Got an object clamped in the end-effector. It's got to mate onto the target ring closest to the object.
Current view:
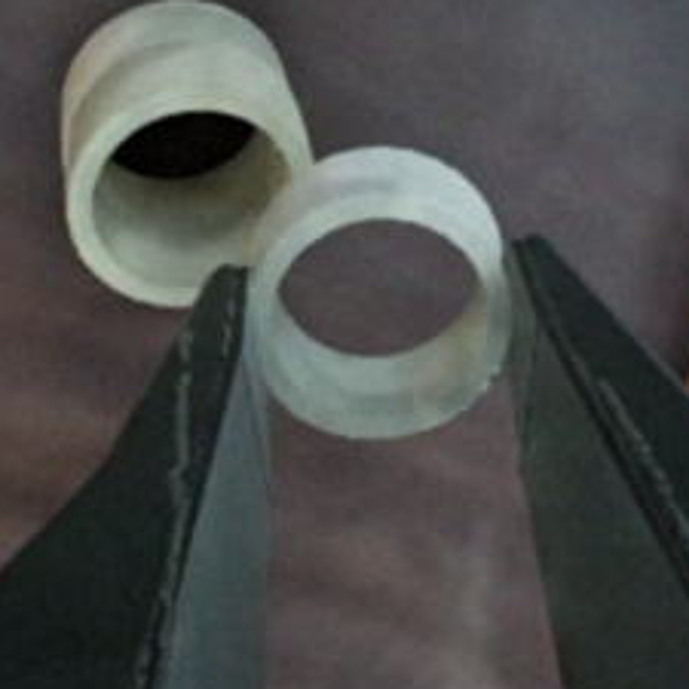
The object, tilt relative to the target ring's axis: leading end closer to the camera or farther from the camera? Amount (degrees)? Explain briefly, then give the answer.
Leading end at [376, 264]
10 mm back along its center line: [380, 322]
If it were straight, that would be at [398, 332]
The difference has a component of 13.3 px closer to the camera
At about 10.77 px/mm, that's 13.3 / 10.77 = 1.2 mm
Its tail end leans asin(1.2 / 10) = 7° that way, so its leading end points farther from the camera
Answer: 7 deg farther

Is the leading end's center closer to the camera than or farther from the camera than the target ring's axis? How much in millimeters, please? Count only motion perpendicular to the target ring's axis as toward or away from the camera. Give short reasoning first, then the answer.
Leading end at [376, 264], target ring at [194, 200]
Gap along the axis ≈ 7.3 mm
Pushed straight on, it lands at [361, 220]
Its miss has a component of 64.3 px farther from the camera
Scale that way ≈ 10.09 px/mm
Offset = 64.3 / 10.09 = 6.4 mm
Answer: 6.4 mm farther

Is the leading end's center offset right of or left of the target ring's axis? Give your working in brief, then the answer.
Leading end at [376, 264], target ring at [194, 200]
Gap along the axis ≈ 7.3 mm
Pushed straight on, it lands at [361, 220]
Its miss has a component of 157.3 px right
Scale that way ≈ 11.73 px/mm
Offset = 157.3 / 11.73 = 13.4 mm
Answer: Right

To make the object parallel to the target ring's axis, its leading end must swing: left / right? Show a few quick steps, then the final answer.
Leading end at [376, 264]
10 mm back along its center line: [380, 322]
If it were straight, that would be at [398, 332]
The difference has a component of 15.2 px left
At about 12.87 px/mm, that's 15.2 / 12.87 = 1.2 mm
Its tail end leans asin(1.2 / 10) = 7° that way, so its leading end points right
Answer: Left
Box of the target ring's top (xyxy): [65, 87, 316, 309]
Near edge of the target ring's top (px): [164, 91]
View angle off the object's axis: 26 deg
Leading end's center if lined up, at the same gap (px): [201, 244]
